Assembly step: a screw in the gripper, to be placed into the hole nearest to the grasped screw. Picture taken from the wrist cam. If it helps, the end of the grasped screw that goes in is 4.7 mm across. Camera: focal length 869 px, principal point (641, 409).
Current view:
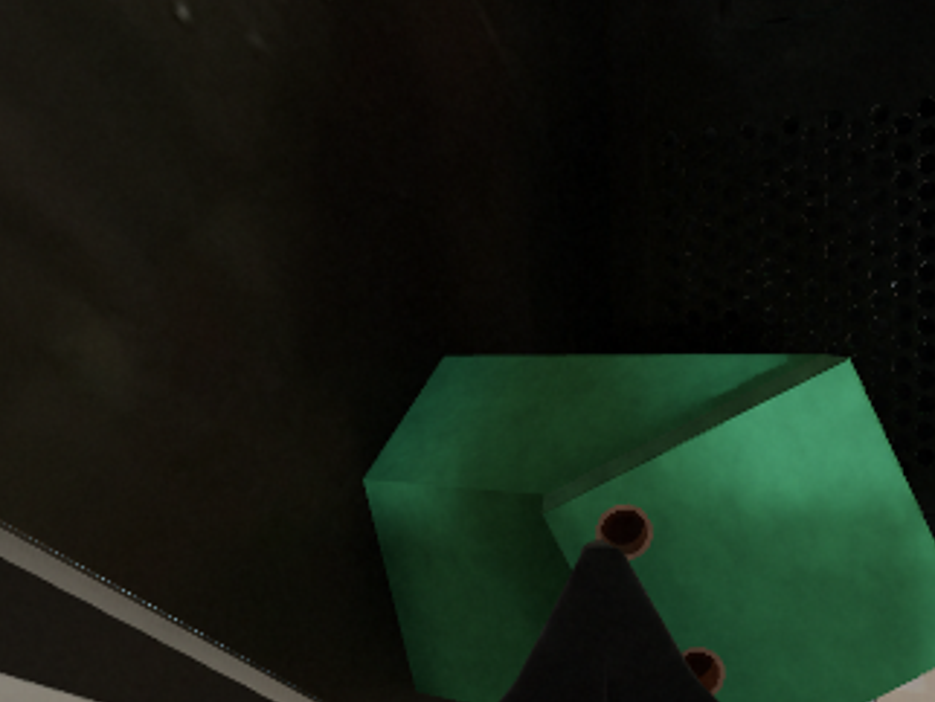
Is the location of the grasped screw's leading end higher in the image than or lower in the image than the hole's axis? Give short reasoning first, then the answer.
Leading end at (597, 552), hole at (624, 532)
Gap along the axis ≈ 2.6 mm
Pushed straight in, it lands at (597, 547)
Its miss has a component of 14.7 px toward the bottom of the picture
Scale that way ≈ 7.06 px/mm
Offset = 14.7 / 7.06 = 2.1 mm
Final answer: lower

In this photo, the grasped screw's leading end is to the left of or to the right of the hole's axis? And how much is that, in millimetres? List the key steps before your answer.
Leading end at (597, 552), hole at (624, 532)
Gap along the axis ≈ 2.6 mm
Pushed straight in, it lands at (597, 547)
Its miss has a component of 27.1 px to the left
Scale that way ≈ 7.2 px/mm
Offset = 27.1 / 7.2 = 3.8 mm
Final answer: left, 3.8 mm
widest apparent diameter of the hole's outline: 47 px
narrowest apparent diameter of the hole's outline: 45 px
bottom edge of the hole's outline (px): (624, 555)
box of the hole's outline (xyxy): [601, 509, 647, 555]
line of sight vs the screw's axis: 33 degrees
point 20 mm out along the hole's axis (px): (634, 573)
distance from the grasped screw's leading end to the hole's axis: 4.3 mm
